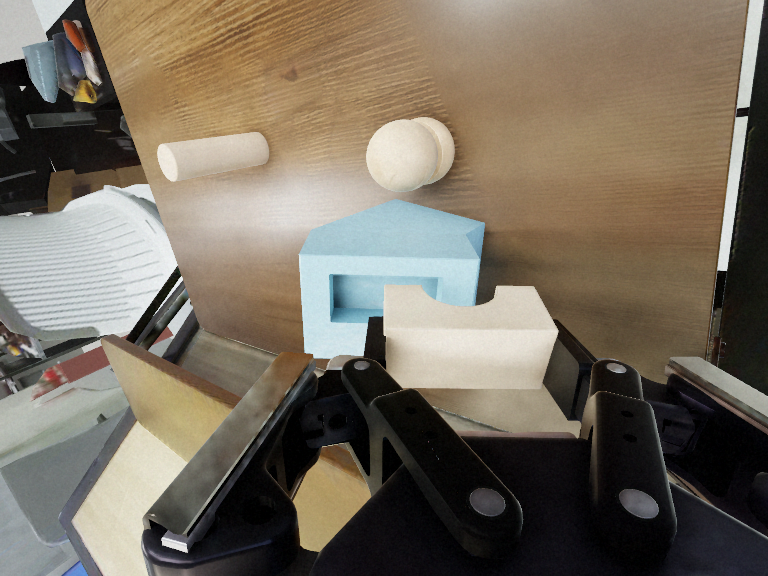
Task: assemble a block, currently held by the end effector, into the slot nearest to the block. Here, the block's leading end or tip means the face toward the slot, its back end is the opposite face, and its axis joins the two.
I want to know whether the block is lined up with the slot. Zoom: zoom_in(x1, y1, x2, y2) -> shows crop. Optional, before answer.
zoom_in(240, 80, 690, 530)
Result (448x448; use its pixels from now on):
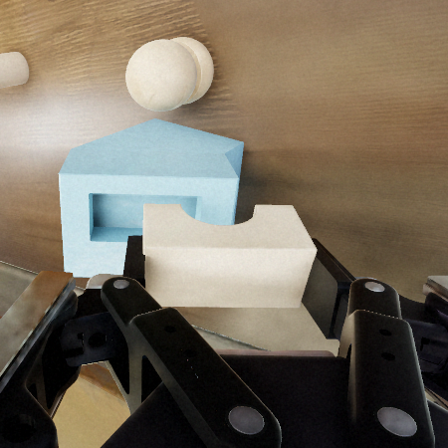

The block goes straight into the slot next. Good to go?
Not yet. Swing the block's back end 7.1° toward the camera, pivoting on its leading end. Shift the block 32.1 mm left and 14.3 mm away from the camera. Then slide it straight in.

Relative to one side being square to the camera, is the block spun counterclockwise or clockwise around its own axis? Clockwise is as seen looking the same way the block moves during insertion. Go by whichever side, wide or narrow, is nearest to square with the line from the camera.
Clockwise

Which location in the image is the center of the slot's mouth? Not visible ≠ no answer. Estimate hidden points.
x=144, y=219

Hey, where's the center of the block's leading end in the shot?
x=214, y=232

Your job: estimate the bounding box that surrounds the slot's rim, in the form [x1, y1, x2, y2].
[88, 193, 202, 244]

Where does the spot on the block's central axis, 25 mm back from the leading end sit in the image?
x=223, y=272

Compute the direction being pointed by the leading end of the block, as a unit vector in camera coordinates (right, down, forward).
[0.00, -0.55, 0.84]

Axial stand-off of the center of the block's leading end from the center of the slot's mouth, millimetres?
49.8 mm

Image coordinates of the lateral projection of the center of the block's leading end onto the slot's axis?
x=145, y=270

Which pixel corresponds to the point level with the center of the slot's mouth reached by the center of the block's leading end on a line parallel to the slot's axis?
x=199, y=186
